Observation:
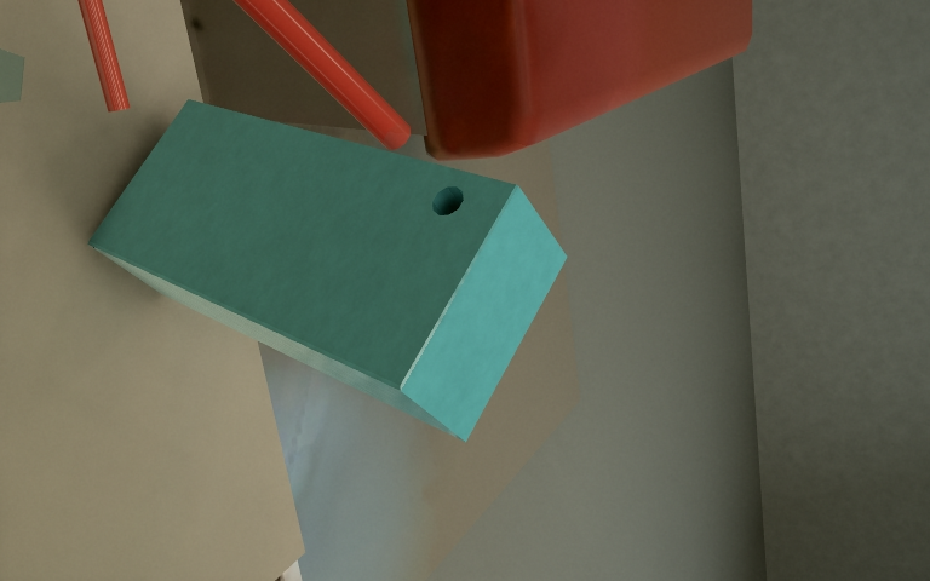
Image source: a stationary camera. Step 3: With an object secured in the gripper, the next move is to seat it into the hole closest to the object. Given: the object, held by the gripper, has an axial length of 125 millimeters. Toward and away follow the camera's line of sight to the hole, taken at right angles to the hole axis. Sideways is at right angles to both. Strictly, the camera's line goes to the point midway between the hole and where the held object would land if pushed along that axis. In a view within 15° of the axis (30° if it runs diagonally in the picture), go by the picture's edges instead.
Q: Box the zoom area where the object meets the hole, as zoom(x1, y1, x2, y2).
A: zoom(200, 0, 560, 360)
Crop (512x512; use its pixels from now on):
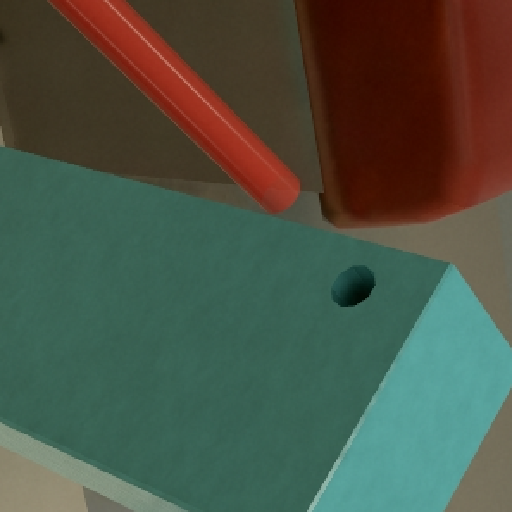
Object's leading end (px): [281, 194]
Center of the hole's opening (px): [353, 286]
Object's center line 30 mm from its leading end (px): [114, 28]
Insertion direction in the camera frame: [0.42, 0.46, 0.78]
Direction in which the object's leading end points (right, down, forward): [0.51, 0.43, 0.74]
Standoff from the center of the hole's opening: 27.0 mm
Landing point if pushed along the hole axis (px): [377, 313]
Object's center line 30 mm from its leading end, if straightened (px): [137, 17]
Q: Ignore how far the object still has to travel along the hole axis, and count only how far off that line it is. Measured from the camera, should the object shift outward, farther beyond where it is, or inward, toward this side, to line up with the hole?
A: Outward
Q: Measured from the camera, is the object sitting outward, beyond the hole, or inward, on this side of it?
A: Inward
